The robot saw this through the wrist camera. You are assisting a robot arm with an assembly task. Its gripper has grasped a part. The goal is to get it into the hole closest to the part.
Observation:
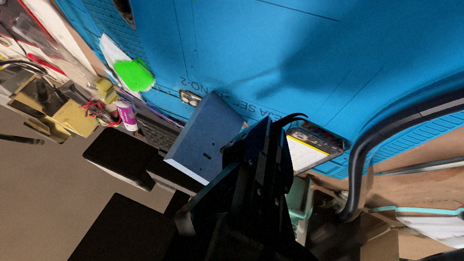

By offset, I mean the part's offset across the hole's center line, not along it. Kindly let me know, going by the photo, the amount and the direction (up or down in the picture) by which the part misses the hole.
Up, 3 mm
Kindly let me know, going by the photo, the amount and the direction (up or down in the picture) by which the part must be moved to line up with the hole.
Down, 3 mm
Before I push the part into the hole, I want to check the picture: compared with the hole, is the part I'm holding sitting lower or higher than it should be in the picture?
higher
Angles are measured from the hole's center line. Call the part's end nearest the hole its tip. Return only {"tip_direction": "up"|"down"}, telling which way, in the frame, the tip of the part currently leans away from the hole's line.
{"tip_direction": "down"}
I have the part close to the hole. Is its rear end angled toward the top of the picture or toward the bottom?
Top
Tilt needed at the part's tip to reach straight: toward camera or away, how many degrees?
Away, 4°
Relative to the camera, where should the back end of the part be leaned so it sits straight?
Toward the camera
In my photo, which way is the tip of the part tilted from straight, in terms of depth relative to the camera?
Toward the camera
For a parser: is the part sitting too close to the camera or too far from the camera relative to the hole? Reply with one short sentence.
It is too far from the camera.
